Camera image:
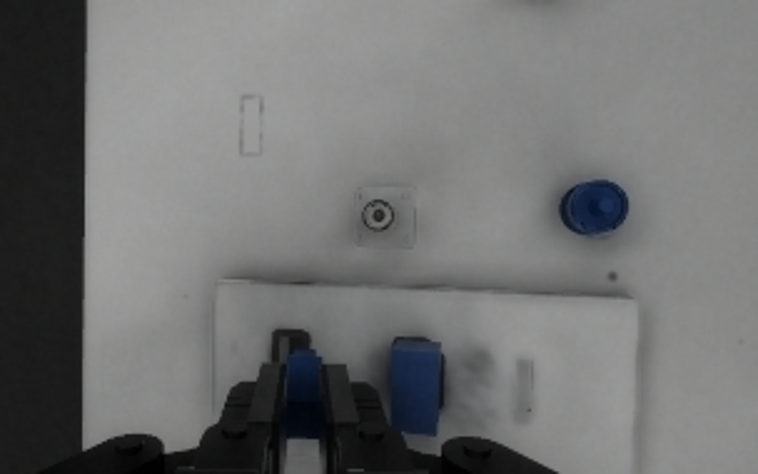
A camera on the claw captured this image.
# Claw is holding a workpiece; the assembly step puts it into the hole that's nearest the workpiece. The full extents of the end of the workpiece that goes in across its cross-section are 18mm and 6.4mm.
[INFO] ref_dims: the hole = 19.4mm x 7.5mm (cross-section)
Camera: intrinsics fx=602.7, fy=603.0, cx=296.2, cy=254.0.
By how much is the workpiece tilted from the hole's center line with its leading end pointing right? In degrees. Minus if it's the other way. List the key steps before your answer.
Leading end at [303, 379]
20 mm back along its center line: [303, 408]
If it were straight, that would be at [284, 396]
The difference has a component of 18.6 px right
At about 3.81 px/mm, that's 18.6 / 3.81 = 4.9 mm
Its tail end leans asin(4.9 / 20) = 14° that way, so its leading end points left
So: -14

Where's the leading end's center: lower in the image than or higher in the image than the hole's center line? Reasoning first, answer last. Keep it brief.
Leading end at [303, 379], hole at [290, 369]
Gap along the axis ≈ 3.3 mm
Pushed straight in, it lands at [306, 376]
Its miss has a component of 6.2 px down in the image
Scale that way ≈ 3.41 px/mm
Offset = 6.2 / 3.41 = 1.8 mm
So: lower

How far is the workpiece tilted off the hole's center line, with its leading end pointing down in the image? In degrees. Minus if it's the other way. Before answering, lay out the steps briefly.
Leading end at [303, 379]
20 mm back along its center line: [303, 408]
If it were straight, that would be at [284, 396]
The difference has a component of 11.2 px down in the image
At about 3.92 px/mm, that's 11.2 / 3.92 = 2.9 mm
Its tail end leans asin(2.9 / 20) = 8° that way, so its leading end points up in the image
So: -8

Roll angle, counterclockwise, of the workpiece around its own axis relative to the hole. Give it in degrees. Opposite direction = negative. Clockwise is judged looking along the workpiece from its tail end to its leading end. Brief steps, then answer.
Across its leading end, its midline runs from [292, 378] to [314, 379]
Matched to the hole, that would run from [292, 379] to [314, 379]
So it's rolled about 2° clockwise
So: -2

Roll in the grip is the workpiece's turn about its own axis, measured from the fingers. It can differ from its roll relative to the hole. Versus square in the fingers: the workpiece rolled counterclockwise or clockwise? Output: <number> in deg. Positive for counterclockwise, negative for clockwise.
-2

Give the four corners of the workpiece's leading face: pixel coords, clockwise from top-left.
[293, 348], [315, 349], [313, 409], [291, 408]

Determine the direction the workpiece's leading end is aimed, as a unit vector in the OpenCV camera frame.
[0.01, -0.17, 0.99]

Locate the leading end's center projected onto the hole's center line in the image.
[287, 371]
